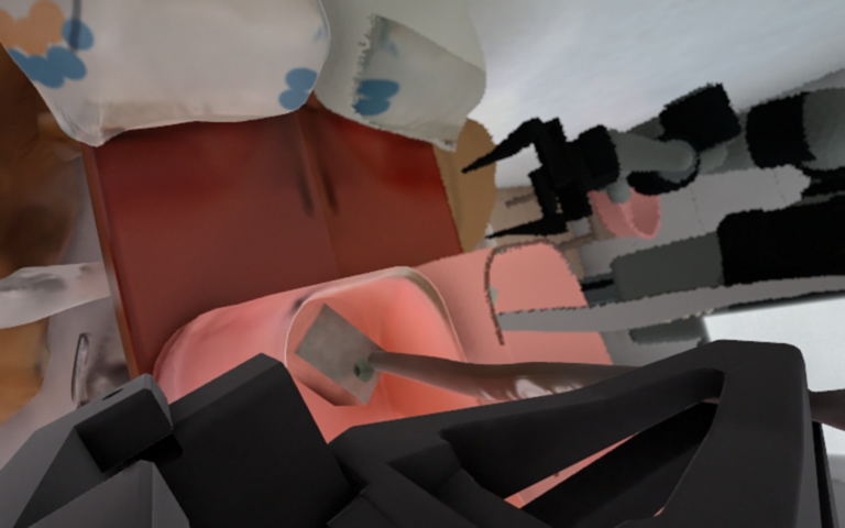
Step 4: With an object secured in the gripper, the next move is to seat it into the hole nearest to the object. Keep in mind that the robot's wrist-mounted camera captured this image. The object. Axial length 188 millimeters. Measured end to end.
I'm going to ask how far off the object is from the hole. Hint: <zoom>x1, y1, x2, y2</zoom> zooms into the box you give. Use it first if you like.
<zoom>310, 270, 430, 390</zoom>
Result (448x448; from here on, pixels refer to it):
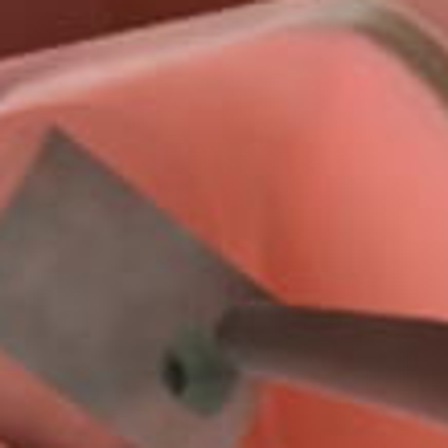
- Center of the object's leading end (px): (245, 336)
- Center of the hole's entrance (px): (200, 370)
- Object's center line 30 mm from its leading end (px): (376, 360)
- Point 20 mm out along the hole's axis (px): (303, 358)
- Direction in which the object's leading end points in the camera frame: [-0.52, 0.09, 0.85]
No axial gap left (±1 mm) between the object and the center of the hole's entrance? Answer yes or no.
No
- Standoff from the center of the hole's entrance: 6.9 mm
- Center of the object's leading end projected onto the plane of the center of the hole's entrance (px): (211, 340)
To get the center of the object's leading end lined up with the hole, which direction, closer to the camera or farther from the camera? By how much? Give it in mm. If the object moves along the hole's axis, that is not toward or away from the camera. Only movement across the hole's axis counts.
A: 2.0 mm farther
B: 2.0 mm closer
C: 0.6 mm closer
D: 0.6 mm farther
B
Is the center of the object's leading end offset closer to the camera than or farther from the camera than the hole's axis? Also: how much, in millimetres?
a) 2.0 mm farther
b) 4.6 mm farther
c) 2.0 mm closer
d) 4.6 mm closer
a
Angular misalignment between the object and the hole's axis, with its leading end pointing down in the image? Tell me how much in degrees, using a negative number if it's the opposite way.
-8.1
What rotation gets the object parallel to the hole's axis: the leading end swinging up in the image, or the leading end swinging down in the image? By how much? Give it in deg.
Down, 8.1°
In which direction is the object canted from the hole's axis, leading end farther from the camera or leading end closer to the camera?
Farther
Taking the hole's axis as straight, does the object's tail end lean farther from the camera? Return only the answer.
No
